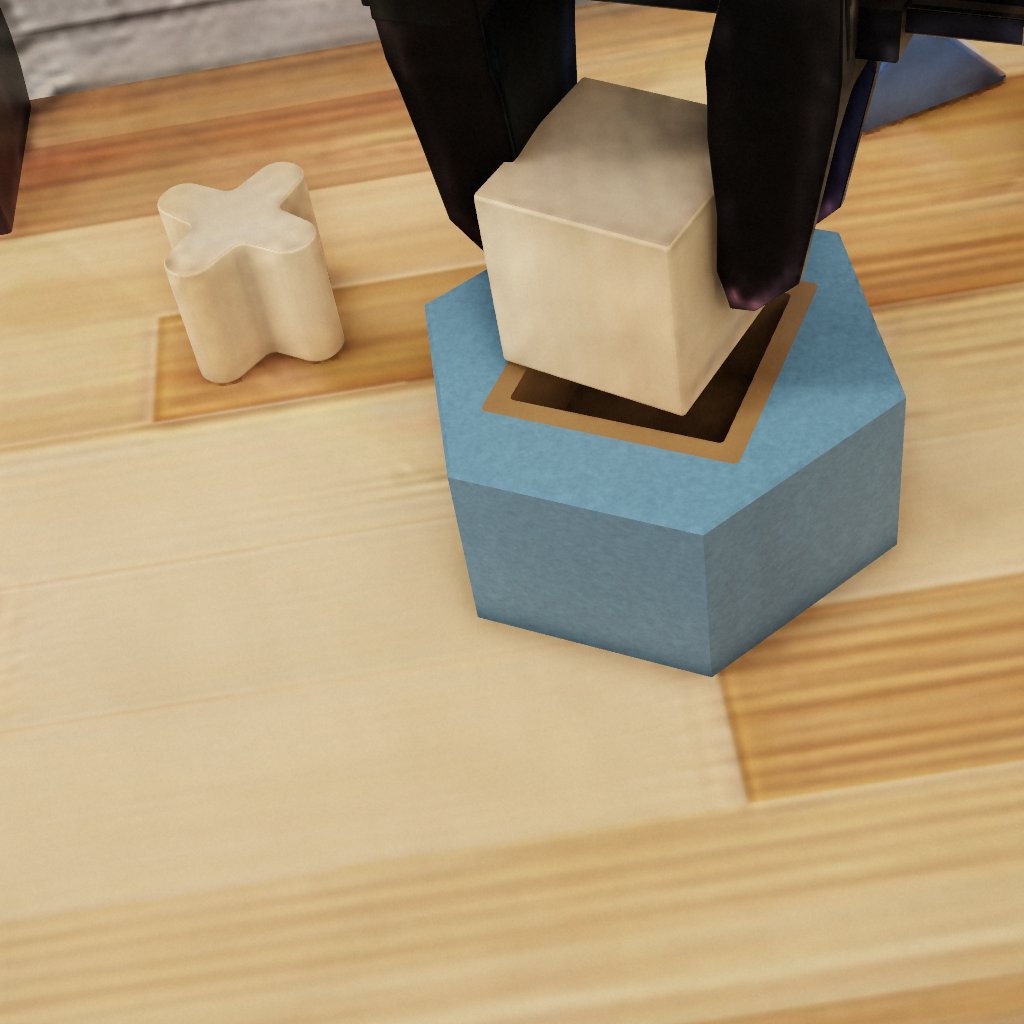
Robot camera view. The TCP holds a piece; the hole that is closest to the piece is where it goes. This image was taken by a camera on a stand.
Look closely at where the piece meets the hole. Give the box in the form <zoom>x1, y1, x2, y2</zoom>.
<zoom>330, 0, 940, 610</zoom>
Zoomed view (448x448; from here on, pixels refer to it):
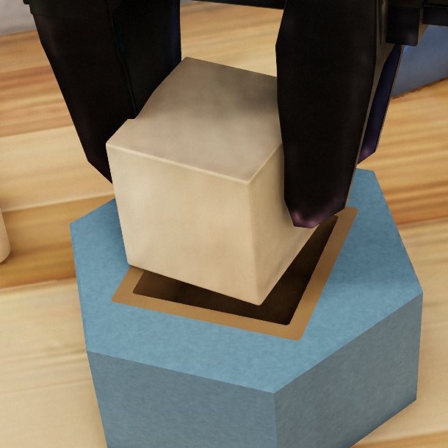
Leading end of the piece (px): [228, 238]
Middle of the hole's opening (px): [236, 254]
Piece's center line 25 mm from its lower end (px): [217, 135]
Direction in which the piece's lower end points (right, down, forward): [0.14, 0.67, 0.73]
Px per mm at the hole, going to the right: 5.2

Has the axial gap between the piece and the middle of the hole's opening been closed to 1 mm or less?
Yes
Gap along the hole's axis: 0.5 mm
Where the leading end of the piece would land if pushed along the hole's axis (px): [229, 240]

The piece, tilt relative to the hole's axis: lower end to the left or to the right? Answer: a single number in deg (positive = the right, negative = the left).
0.9

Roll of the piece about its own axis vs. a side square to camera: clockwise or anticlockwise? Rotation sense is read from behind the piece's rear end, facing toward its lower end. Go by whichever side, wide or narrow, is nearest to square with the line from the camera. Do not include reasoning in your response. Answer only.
Clockwise

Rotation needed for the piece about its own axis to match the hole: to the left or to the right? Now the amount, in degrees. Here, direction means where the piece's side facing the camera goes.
Right, 8.6 deg

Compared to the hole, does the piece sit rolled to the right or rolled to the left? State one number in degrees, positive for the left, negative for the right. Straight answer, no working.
8.6

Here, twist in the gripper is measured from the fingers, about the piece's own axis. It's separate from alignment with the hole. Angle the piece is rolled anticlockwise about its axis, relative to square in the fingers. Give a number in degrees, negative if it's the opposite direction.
-8.3

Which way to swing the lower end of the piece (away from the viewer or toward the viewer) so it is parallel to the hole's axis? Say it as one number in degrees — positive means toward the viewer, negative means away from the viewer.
-0.4

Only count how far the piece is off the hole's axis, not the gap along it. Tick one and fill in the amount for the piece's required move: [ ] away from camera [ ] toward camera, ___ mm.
Toward camera, 4.2 mm
